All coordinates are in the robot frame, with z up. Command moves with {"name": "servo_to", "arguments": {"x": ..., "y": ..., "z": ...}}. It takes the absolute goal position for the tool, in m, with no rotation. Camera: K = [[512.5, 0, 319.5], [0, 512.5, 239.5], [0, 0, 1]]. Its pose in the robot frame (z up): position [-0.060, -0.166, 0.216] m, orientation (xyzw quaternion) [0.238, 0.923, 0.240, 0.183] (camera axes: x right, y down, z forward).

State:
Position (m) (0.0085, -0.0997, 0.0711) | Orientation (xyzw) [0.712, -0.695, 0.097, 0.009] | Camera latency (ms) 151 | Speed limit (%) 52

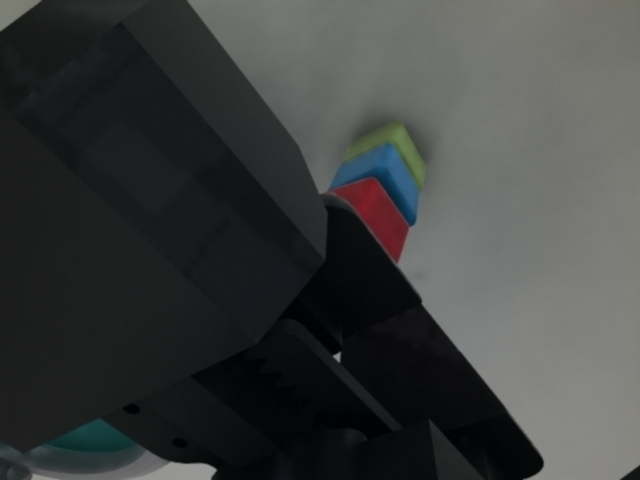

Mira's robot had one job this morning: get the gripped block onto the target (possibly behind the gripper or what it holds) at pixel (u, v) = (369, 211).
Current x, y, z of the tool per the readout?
(0.0085, -0.0997, 0.0711)

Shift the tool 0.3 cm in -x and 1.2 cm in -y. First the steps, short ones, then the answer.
Now at (0.0085, -0.0997, 0.0711)
Move by (-0.0030, -0.0120, 0.0000)
x: 0.0085 - 0.0030 = 0.0055
y: -0.0997 - 0.0120 = -0.1117
z: 0.0711 + 0.0000 = 0.0711
So: {"name": "servo_to", "arguments": {"x": 0.0055, "y": -0.1117, "z": 0.0711}}
